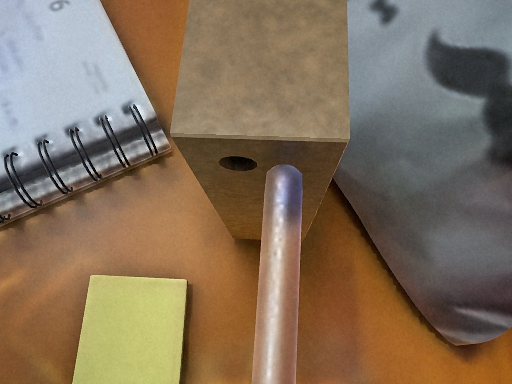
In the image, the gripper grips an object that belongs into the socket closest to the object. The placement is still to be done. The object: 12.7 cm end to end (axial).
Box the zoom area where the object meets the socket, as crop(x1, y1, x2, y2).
crop(170, 90, 400, 320)
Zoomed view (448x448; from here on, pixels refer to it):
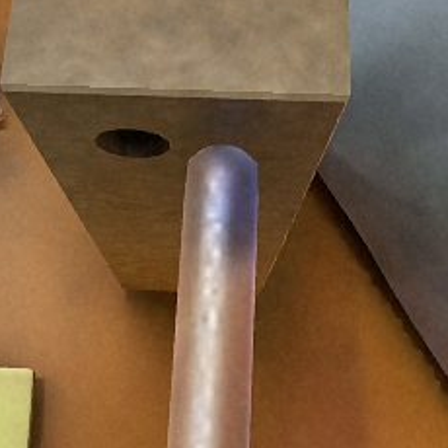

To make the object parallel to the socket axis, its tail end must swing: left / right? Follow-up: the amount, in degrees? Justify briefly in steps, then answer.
Leading end at (223, 152)
20 mm back along its center line: (212, 355)
If it were straight, that would be at (215, 355)
The difference has a component of 2.8 px left
At about 10.87 px/mm, that's 2.8 / 10.87 = 0.3 mm
Its tail end leans asin(0.3 / 20) = 1° that way, so its leading end points right
=> 1° right

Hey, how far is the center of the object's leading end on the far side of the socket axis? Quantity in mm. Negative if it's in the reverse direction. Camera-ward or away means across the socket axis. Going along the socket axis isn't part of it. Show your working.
Leading end at (223, 152), socket at (132, 144)
Gap along the axis ≈ 1.5 mm
Pushed straight in, it lands at (223, 138)
Its miss has a component of 10.6 px closer to the camera
Scale that way ≈ 3.68 px/mm
Offset = 10.6 / 3.68 = 2.9 mm
=> -2.9

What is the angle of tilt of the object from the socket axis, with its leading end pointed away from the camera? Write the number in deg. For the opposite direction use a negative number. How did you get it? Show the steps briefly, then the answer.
Leading end at (223, 152)
20 mm back along its center line: (212, 355)
If it were straight, that would be at (215, 355)
The difference has a component of 0.3 px farther from the camera
At about 1.22 px/mm, that's 0.3 / 1.22 = 0.2 mm
Its tail end leans asin(0.2 / 20) = 1° that way, so its leading end points closer to the camera
=> -1

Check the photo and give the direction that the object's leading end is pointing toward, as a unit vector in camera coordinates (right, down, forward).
[0.07, -0.95, 0.29]
